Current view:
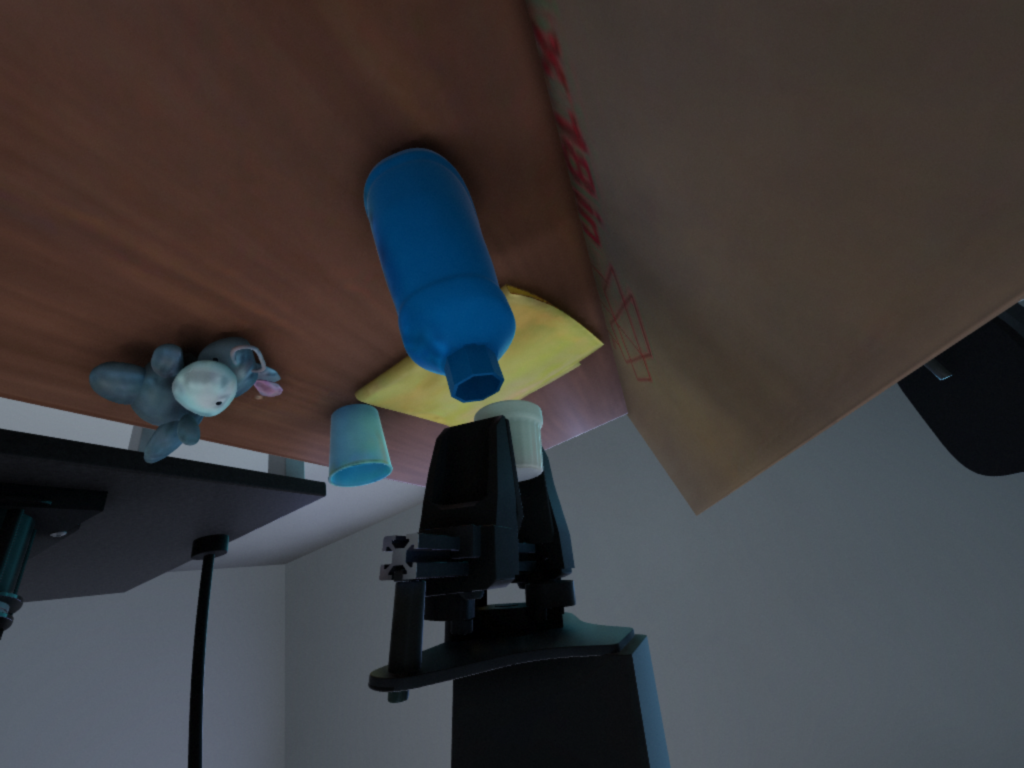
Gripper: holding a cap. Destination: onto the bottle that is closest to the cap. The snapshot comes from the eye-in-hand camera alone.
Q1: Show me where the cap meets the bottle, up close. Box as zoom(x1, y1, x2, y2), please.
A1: zoom(410, 300, 580, 470)
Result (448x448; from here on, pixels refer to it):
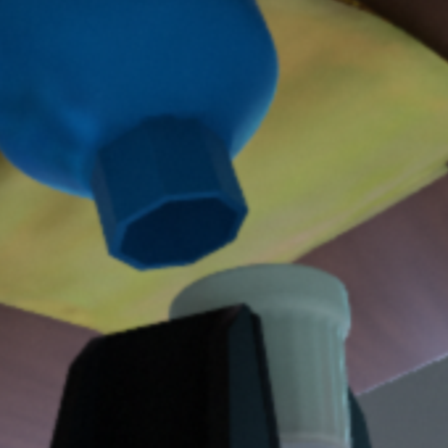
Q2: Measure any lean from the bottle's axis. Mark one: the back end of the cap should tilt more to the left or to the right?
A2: right
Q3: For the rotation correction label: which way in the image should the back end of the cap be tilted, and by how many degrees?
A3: Right, 11.3°
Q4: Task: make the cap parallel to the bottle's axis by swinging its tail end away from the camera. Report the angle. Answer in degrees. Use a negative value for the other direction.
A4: 0.0
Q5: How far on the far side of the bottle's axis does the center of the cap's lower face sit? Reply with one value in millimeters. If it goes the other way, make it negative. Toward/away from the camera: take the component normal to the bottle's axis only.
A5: +8.7
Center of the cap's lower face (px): [257, 300]
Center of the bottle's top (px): [178, 232]
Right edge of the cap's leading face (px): [345, 288]
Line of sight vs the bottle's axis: 60.1°
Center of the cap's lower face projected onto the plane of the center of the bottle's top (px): [237, 243]
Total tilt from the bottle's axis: 11.3°
